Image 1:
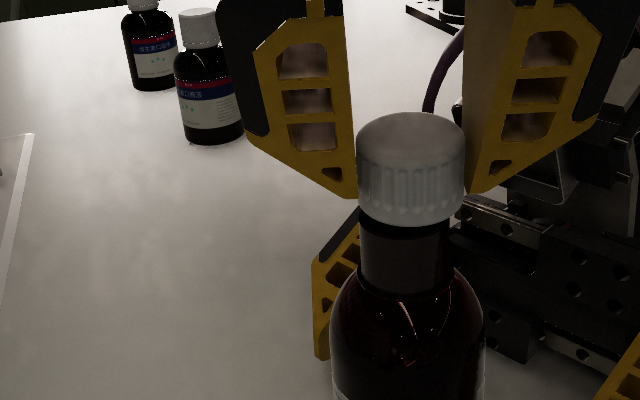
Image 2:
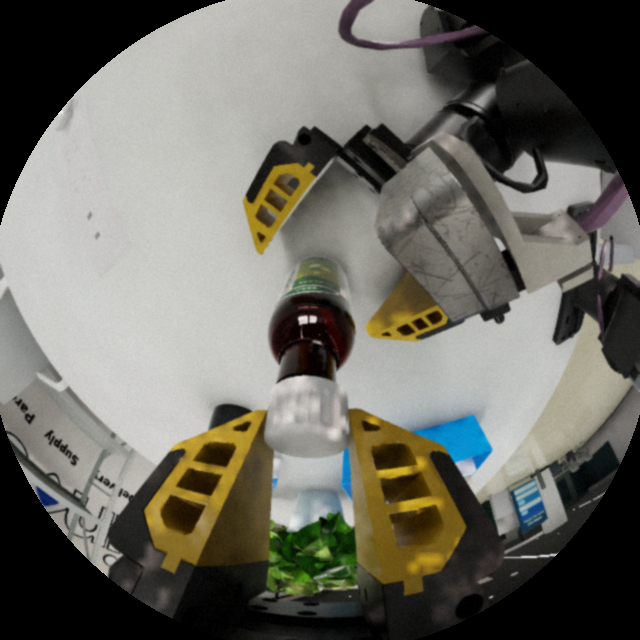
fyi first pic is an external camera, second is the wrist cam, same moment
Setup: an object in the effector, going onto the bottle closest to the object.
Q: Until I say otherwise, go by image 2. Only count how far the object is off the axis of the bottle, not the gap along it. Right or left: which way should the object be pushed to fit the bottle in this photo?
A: It should be pushed to the left.

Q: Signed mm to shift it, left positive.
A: 1.6 mm

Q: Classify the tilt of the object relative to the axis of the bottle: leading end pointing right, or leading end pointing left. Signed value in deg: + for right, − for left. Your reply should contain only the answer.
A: -1

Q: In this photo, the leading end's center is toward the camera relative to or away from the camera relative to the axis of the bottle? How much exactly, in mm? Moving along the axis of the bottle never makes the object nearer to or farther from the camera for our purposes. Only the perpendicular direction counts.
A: toward, 3.0 mm

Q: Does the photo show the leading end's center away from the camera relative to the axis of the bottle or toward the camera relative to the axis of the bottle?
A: toward

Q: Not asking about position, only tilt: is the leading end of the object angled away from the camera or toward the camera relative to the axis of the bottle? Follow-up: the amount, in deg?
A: toward, 5 degrees

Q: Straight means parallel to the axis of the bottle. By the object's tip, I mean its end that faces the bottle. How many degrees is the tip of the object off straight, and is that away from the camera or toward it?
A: 5°, toward the camera
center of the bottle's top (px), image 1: (403, 216)
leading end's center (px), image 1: (409, 196)
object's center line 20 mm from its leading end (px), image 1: (409, 134)
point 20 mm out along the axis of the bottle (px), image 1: (402, 152)
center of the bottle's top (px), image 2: (305, 393)
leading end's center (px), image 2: (309, 399)
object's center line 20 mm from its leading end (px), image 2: (306, 447)
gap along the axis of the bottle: 4.8 mm
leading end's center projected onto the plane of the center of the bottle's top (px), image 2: (309, 389)
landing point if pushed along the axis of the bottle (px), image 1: (410, 211)
